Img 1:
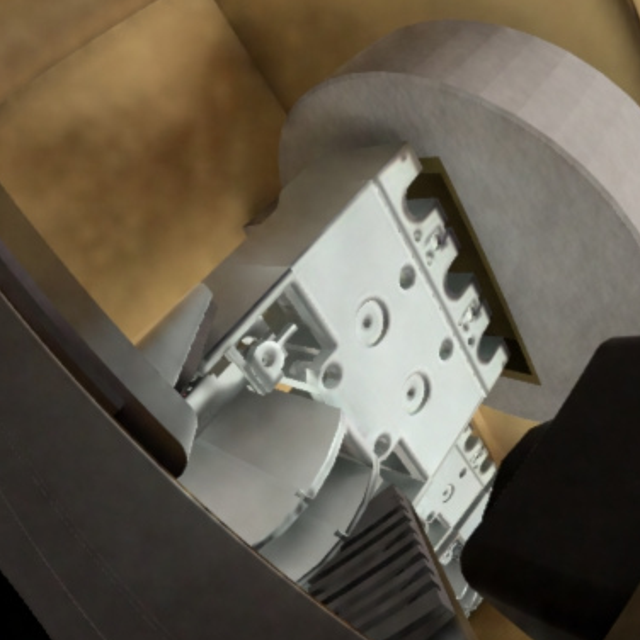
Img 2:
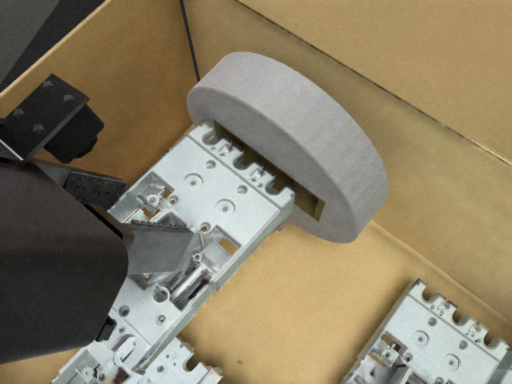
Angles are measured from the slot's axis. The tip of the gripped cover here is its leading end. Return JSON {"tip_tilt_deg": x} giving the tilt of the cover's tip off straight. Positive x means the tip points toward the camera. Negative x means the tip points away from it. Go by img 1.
{"tip_tilt_deg": -5.2}

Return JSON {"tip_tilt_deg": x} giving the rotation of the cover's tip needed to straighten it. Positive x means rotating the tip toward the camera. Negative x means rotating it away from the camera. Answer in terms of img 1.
{"tip_tilt_deg": 5.2}

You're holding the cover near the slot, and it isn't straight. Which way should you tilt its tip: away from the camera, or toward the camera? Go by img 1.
toward

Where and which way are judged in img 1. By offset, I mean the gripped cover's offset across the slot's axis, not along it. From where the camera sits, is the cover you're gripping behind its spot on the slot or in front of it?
In front

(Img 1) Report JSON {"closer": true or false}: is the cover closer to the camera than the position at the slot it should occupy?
{"closer": true}

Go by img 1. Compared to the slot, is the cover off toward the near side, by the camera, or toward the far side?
Toward the near side, 6 mm.

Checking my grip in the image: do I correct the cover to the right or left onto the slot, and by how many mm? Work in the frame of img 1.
Right, 10 mm

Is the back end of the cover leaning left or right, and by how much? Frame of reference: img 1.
Right, 3.4°

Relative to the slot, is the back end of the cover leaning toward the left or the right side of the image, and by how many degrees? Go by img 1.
Toward the right side, 3.4 degrees
